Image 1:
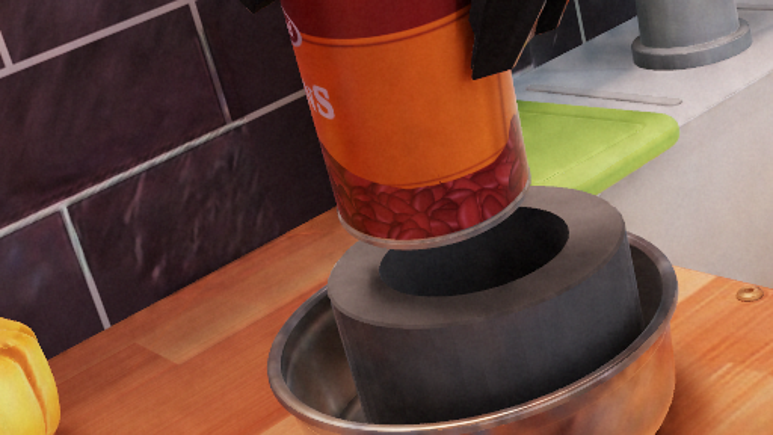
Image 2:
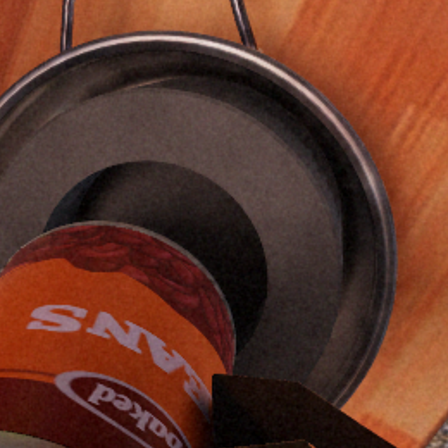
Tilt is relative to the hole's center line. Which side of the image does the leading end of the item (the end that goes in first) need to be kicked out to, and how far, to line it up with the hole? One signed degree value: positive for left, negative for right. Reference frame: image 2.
-5.8°

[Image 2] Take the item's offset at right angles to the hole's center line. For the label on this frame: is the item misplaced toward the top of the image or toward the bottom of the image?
Bottom

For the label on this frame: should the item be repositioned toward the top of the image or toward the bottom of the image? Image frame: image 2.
Top

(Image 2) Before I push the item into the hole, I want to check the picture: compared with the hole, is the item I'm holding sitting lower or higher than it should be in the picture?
lower

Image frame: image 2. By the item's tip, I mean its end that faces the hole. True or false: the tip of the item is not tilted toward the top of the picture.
False

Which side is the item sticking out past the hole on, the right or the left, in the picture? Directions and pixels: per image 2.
left

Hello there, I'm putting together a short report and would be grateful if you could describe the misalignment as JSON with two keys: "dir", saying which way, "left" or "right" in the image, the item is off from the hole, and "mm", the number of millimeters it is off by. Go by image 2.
{"dir": "left", "mm": 2.8}
